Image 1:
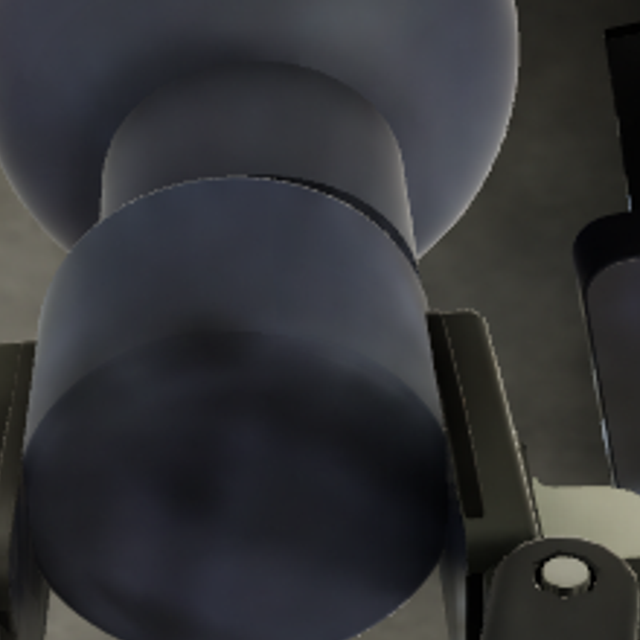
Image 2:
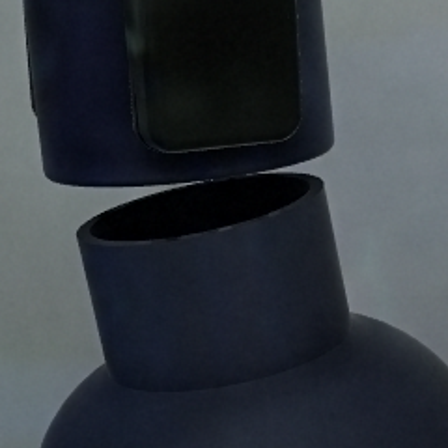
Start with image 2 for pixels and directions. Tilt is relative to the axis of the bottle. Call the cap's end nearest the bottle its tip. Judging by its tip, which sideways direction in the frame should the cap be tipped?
Right
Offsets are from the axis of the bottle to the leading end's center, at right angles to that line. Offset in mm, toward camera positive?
-2.9 mm
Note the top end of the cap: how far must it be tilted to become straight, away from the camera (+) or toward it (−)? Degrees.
-2°
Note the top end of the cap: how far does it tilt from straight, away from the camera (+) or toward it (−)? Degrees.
2°
